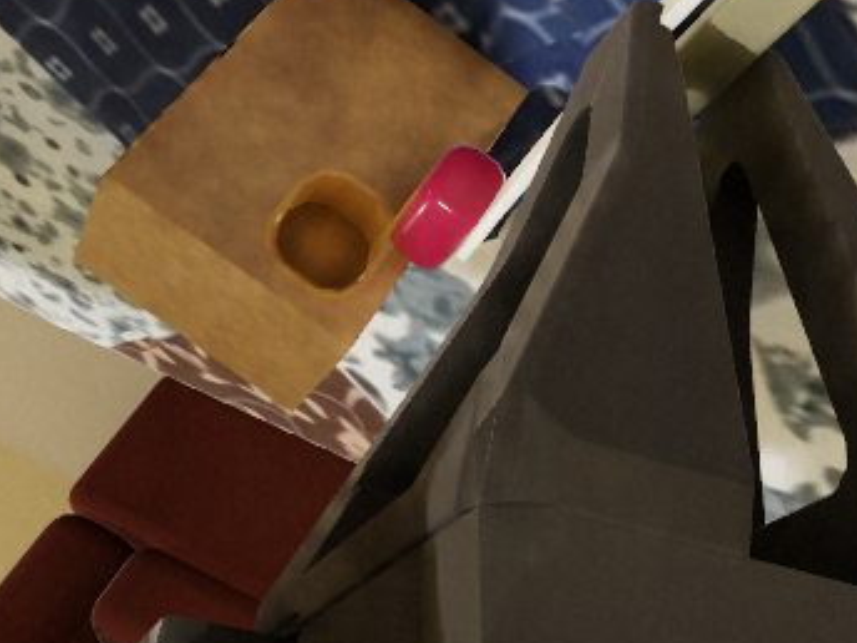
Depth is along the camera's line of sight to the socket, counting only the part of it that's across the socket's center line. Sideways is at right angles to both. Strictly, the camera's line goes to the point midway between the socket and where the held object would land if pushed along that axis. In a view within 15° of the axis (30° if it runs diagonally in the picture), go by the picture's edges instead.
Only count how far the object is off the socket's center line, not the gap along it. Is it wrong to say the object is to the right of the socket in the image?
No
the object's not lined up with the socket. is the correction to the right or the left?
to the left
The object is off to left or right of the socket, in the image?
Right
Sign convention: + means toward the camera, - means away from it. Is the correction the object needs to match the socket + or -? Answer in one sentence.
The correction is +.
